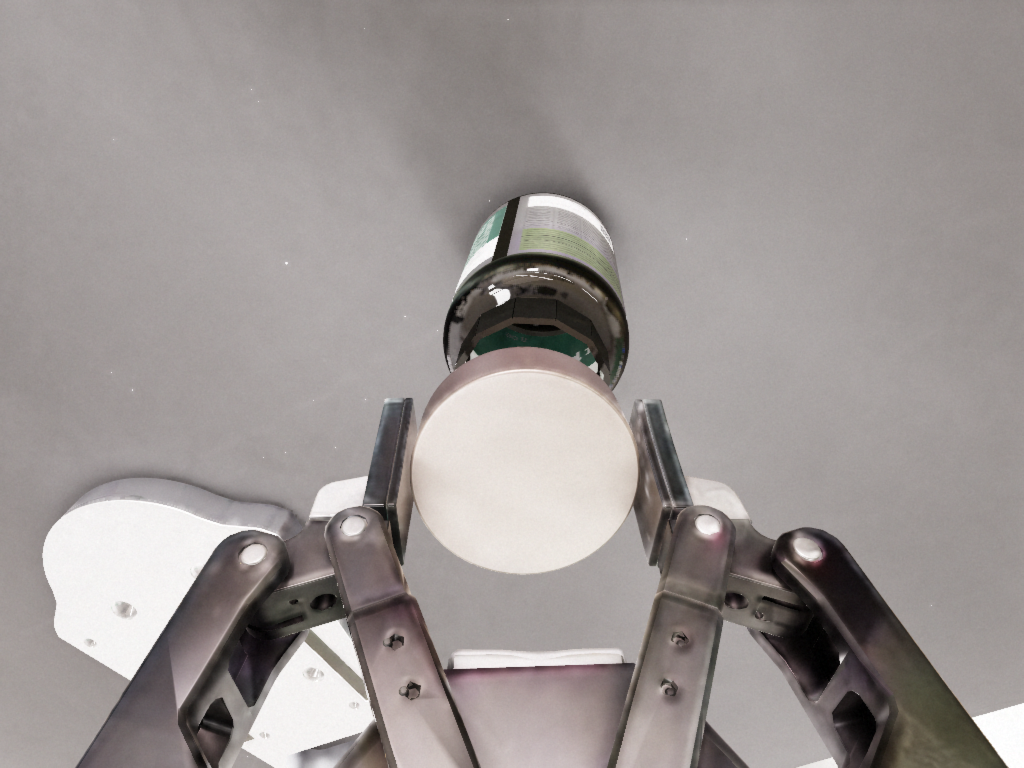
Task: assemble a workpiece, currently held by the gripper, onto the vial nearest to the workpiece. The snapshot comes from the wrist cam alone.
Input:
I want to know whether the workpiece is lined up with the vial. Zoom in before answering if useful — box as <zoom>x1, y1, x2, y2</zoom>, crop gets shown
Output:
<zoom>380, 220, 740, 580</zoom>
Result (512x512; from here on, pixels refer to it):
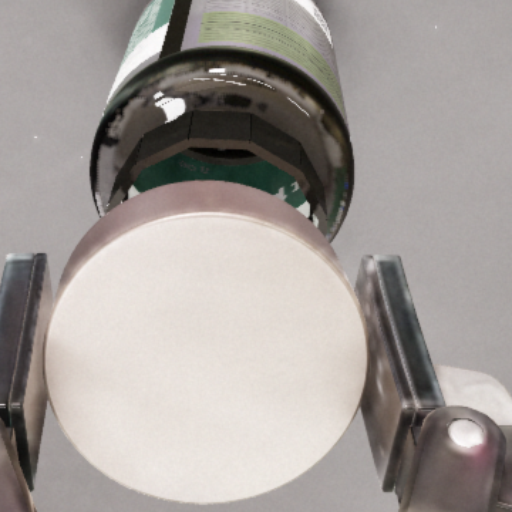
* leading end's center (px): [203, 320]
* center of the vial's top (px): [215, 239]
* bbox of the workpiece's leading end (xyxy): [54, 179, 350, 447]
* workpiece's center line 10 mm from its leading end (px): [204, 345]
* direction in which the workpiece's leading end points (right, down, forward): [-0.02, -0.35, 0.94]
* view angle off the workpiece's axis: 26°
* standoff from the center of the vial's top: 32.8 mm
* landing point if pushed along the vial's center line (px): [211, 231]
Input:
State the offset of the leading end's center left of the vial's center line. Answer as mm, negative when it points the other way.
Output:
1.0
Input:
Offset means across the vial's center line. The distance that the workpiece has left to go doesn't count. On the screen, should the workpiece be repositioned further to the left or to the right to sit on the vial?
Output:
It should be repositioned further to the right.
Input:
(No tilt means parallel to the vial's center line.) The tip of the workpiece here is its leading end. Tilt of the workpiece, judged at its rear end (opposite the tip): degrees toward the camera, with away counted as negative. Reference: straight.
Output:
10°
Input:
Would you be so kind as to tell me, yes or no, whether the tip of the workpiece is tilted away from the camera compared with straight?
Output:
Yes
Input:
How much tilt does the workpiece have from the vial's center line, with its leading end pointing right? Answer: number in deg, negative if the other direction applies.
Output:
-4
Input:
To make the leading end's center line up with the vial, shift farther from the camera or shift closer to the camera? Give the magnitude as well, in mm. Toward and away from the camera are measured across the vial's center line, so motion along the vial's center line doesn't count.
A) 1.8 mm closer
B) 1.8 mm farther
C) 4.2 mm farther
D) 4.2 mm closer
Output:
B
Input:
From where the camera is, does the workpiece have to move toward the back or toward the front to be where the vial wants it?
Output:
back
